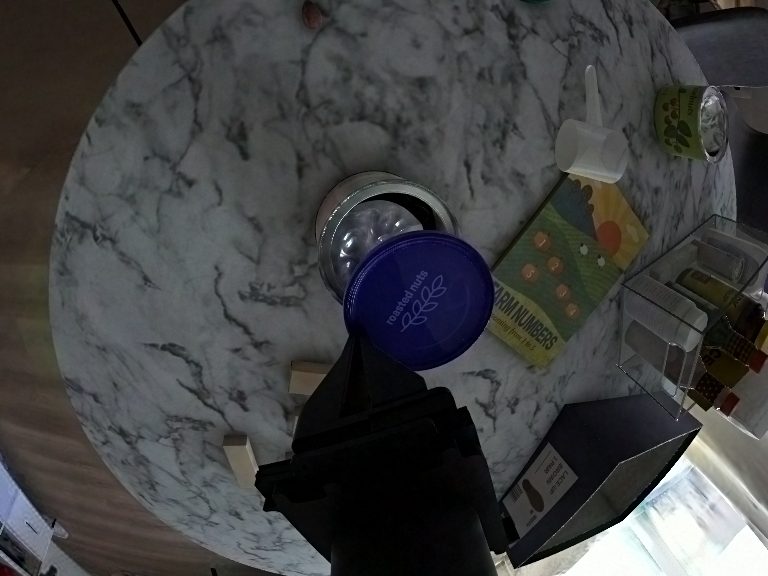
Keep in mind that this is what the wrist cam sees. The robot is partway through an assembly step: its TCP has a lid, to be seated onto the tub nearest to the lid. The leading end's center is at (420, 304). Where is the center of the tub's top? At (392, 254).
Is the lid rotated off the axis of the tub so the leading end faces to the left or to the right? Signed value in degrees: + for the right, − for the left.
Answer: 5
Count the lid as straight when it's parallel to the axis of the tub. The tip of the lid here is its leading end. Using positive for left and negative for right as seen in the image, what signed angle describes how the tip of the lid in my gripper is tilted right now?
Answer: -5°
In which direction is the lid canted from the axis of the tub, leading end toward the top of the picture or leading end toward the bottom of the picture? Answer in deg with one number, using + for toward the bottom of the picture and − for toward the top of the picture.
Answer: 0
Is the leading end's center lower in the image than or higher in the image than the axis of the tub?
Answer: lower
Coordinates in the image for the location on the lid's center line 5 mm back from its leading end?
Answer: (422, 308)
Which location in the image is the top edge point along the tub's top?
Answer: (393, 178)
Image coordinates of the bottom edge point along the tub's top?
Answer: (392, 320)
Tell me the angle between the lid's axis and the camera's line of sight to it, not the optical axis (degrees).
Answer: 30
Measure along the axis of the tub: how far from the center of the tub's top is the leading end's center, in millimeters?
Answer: 13.9 mm
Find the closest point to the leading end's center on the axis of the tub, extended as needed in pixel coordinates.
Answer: (399, 262)
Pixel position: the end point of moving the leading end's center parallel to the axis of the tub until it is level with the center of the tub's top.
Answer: (413, 294)
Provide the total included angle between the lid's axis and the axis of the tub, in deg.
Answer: 5
